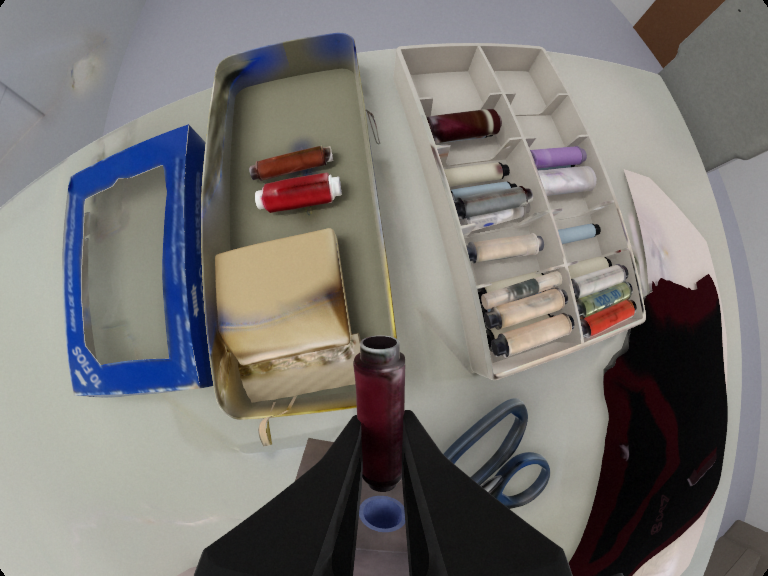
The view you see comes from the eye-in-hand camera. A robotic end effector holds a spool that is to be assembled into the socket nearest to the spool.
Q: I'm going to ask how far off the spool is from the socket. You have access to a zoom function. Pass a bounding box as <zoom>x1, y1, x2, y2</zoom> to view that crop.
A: <zoom>260, 336, 500, 576</zoom>
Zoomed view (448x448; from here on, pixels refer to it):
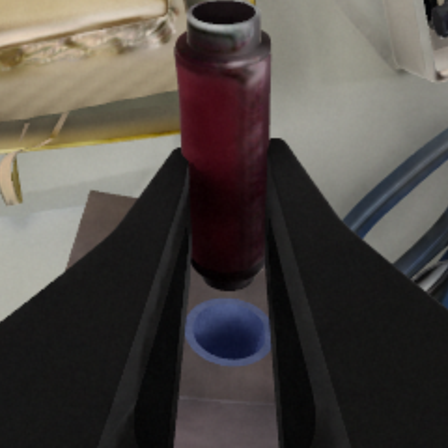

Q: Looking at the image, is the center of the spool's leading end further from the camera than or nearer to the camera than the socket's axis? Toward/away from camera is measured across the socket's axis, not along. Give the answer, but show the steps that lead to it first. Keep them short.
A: Leading end at (228, 272), socket at (229, 330)
Gap along the axis ≈ 23.8 mm
Pushed straight in, it lands at (214, 335)
Its miss has a component of 7.7 px nearer to the camera
Scale that way ≈ 3.17 px/mm
Offset = 7.7 / 3.17 = 2.4 mm
Answer: nearer

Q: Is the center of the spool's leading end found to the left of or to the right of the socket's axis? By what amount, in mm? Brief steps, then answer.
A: Leading end at (228, 272), socket at (229, 330)
Gap along the axis ≈ 23.8 mm
Pushed straight in, it lands at (214, 335)
Its miss has a component of 14.1 px to the left
Scale that way ≈ 4.29 px/mm
Offset = 14.1 / 4.29 = 3.3 mm
Answer: left, 3.3 mm

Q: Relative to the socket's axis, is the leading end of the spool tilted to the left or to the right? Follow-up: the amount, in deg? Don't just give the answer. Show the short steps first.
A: Leading end at (228, 272)
50 mm back along its center line: (224, 69)
If it were straight, that would be at (271, 72)
The difference has a component of 46.6 px to the left
At about 5.93 px/mm, that's 46.6 / 5.93 = 7.9 mm
Its back end leans asin(7.9 / 50) = 9° that way, so its leading end points to the right
Answer: right, 9 degrees
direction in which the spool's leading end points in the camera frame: [0.01, 0.97, 0.23]
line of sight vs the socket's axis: 38 degrees
